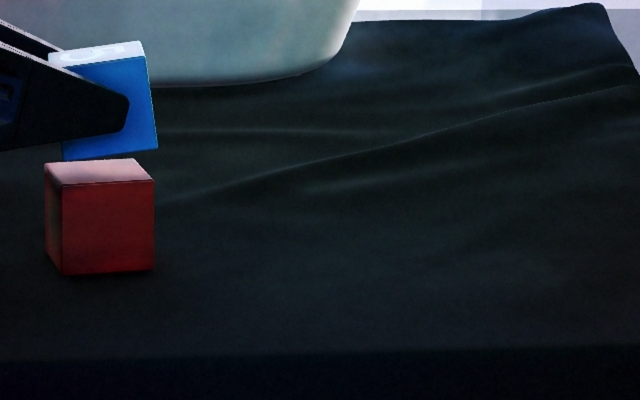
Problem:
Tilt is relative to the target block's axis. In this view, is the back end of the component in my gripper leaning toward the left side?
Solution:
Yes
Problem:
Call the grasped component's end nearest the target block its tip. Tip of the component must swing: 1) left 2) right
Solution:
1
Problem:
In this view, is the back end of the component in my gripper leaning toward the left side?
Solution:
Yes
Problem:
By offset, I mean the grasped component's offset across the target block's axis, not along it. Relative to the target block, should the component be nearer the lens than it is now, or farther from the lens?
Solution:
Farther
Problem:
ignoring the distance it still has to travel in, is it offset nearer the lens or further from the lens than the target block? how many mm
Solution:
nearer the lens, 3.4 mm
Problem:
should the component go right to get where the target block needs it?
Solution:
no
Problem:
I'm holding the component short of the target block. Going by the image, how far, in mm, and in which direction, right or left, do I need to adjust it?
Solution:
3.3 mm, left
